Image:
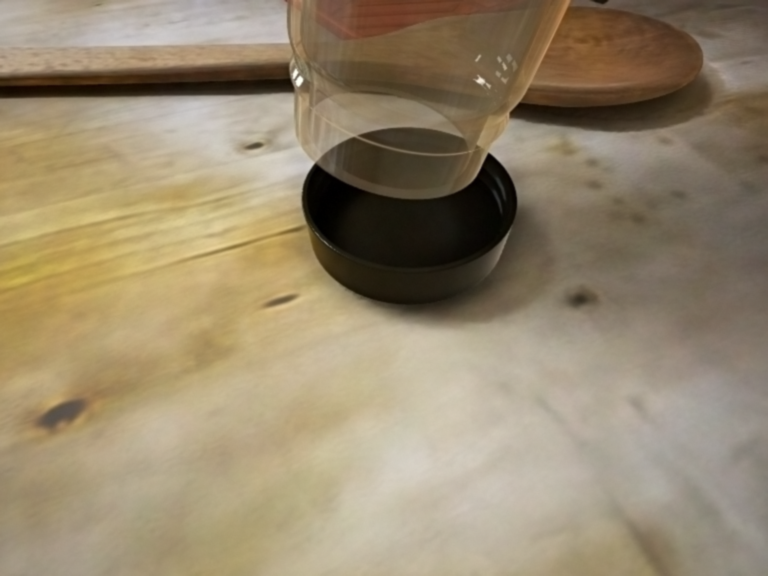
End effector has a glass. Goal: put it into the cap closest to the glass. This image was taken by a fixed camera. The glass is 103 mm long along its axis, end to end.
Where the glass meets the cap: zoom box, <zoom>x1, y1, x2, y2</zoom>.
<zoom>100, 30, 550, 480</zoom>
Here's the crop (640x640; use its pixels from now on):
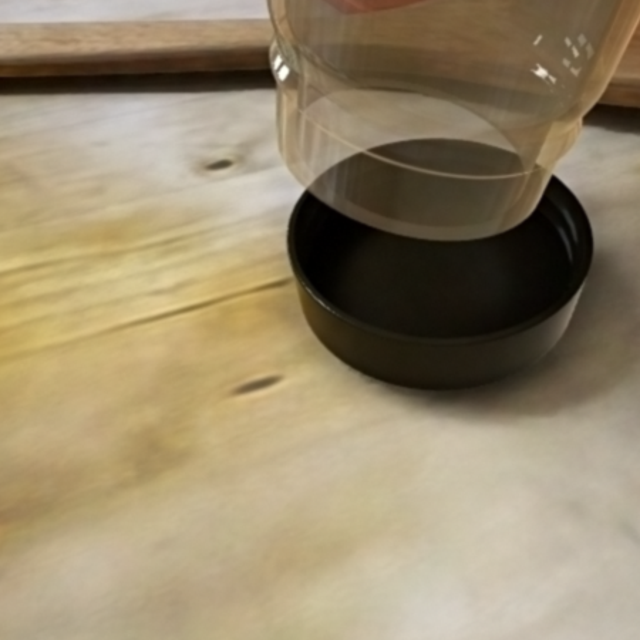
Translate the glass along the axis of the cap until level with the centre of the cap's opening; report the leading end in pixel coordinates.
[413, 181]
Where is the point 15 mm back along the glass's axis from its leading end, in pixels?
[436, 56]
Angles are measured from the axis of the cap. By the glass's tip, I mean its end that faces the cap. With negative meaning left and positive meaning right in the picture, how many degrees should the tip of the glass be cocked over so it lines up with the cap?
12°
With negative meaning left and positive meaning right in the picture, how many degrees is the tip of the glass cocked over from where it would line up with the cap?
-12°
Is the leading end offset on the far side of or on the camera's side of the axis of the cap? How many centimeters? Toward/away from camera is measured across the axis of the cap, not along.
1.1 cm to the far side
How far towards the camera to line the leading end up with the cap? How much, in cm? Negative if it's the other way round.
1.1
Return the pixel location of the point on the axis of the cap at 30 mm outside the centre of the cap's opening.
[450, 26]
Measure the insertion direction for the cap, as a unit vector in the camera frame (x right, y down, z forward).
[0.01, 0.58, 0.81]
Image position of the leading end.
[413, 149]
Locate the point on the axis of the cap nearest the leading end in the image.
[440, 193]
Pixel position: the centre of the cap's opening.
[438, 225]
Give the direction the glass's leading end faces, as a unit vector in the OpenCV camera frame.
[-0.20, 0.59, 0.78]
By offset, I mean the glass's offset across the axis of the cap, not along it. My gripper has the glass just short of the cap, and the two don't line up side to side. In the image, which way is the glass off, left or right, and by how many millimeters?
Left, 5 mm
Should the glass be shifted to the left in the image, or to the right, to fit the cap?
It should be shifted to the right.
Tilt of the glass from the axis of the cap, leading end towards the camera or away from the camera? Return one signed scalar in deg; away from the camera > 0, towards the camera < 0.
-2
